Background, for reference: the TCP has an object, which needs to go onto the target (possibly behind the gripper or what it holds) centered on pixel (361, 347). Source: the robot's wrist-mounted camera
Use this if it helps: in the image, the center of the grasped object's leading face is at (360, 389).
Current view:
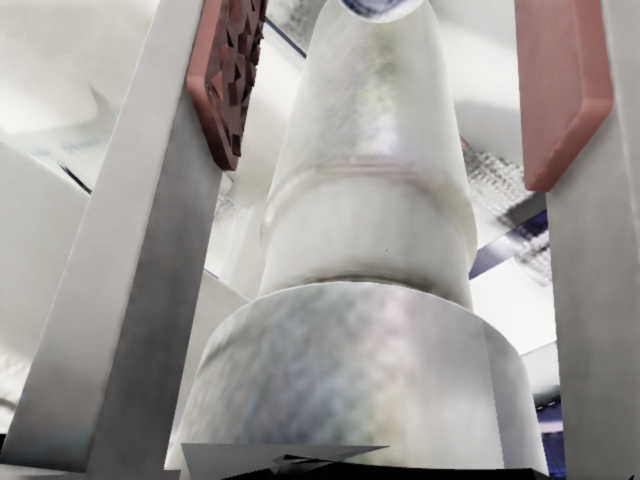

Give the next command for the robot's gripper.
Move the object 10.2 mm to the far side. Then push it straight on.
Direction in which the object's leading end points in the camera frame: [0.11, -0.67, 0.73]
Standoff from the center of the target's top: 17.6 mm
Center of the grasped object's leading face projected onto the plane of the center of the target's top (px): (363, 320)
